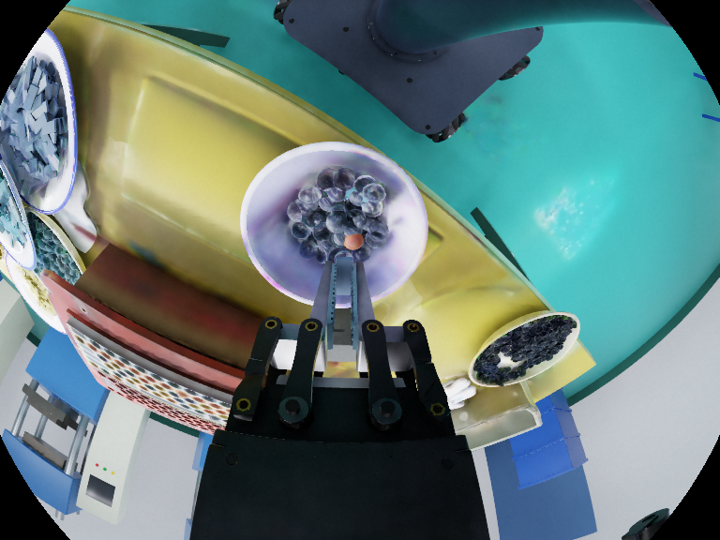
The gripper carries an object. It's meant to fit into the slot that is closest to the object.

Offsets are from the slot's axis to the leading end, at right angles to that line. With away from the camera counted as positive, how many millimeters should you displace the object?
-4.2 mm
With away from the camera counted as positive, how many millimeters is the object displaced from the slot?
4.2 mm
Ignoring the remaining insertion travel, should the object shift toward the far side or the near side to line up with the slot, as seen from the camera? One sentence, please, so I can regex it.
It should shift toward the near side.
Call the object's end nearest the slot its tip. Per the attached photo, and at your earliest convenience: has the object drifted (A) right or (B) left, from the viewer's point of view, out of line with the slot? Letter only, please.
A
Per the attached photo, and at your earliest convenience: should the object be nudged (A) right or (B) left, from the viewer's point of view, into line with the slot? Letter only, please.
B
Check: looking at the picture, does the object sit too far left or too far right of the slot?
Too far right
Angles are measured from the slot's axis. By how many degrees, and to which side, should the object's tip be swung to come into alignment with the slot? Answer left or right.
3 degrees, left
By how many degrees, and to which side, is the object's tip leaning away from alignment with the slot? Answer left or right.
3 degrees, right
